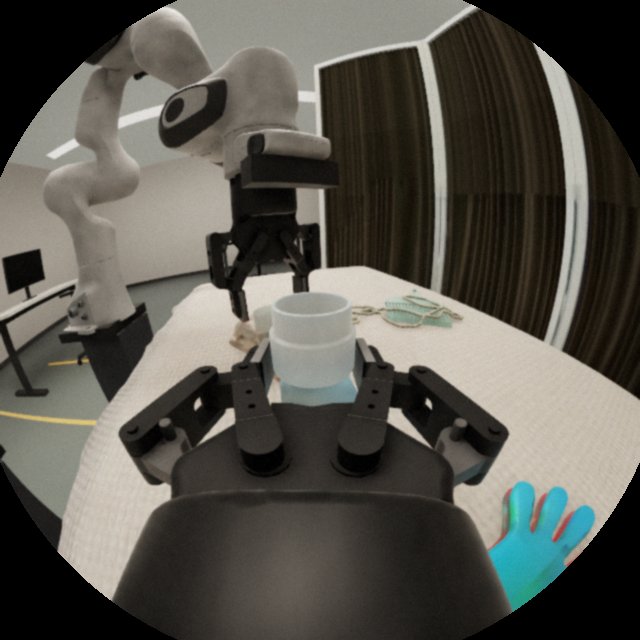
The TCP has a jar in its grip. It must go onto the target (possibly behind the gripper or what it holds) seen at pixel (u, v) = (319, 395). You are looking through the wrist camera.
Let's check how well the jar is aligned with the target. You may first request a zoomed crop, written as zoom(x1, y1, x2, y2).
zoom(240, 260, 430, 450)
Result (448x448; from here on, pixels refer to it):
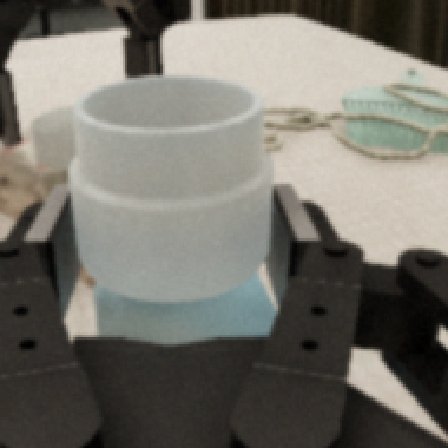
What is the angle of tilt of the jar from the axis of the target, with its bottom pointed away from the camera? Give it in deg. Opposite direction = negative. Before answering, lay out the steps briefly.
Bottom at (173, 247)
30 mm back along its center line: (169, 141)
If it were straight, that would be at (167, 142)
The difference has a component of 0.6 px farther from the camera
At about 1.56 px/mm, that's 0.6 / 1.56 = 0.4 mm
Its top leans asin(0.4 / 30) = 1° that way, so its bottom points closer to the camera
Final answer: -1
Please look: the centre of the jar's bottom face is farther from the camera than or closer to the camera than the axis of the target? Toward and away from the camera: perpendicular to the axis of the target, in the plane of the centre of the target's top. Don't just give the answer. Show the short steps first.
Bottom at (173, 247), target at (187, 319)
Gap along the axis ≈ 22.4 mm
Pushed straight on, it lands at (178, 312)
Its miss has a component of 7.2 px farther from the camera
Scale that way ≈ 2.22 px/mm
Offset = 7.2 / 2.22 = 3.2 mm
Final answer: Farther
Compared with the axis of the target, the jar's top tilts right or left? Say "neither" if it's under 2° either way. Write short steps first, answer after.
Bottom at (173, 247)
30 mm back along its center line: (169, 141)
If it were straight, that would be at (167, 142)
The difference has a component of 2.5 px right
At about 4.13 px/mm, that's 2.5 / 4.13 = 0.6 mm
Its top leans asin(0.6 / 30) = 1° that way, so its bottom points left
Final answer: neither
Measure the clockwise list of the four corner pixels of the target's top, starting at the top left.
(94, 281), (251, 259), (302, 360), (104, 394)
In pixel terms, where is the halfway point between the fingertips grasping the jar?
(173, 223)
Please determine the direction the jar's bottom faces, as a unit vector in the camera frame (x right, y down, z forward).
[0.02, 0.93, 0.36]
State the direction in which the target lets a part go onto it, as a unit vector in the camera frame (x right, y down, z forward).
[0.04, 0.93, 0.38]
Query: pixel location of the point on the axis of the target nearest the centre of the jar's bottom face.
(184, 253)
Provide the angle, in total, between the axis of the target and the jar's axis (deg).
1
